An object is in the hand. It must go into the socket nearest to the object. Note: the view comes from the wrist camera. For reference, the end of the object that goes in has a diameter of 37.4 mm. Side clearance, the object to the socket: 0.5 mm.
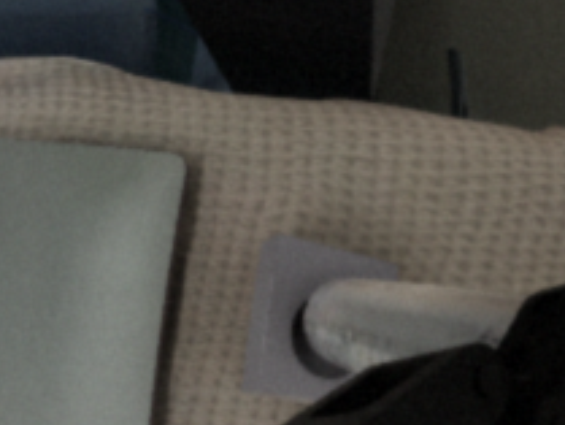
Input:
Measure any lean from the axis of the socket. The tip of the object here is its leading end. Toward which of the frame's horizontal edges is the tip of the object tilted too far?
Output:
Toward the top edge
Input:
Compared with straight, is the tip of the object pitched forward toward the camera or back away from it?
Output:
The tip is pitched back away from the camera.
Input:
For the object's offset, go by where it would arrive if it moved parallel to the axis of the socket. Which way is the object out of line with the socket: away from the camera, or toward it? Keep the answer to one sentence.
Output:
It is out of line away from the camera.
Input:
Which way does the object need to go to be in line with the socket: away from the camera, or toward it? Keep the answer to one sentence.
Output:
It needs to go toward the camera.
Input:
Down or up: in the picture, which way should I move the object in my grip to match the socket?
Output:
down
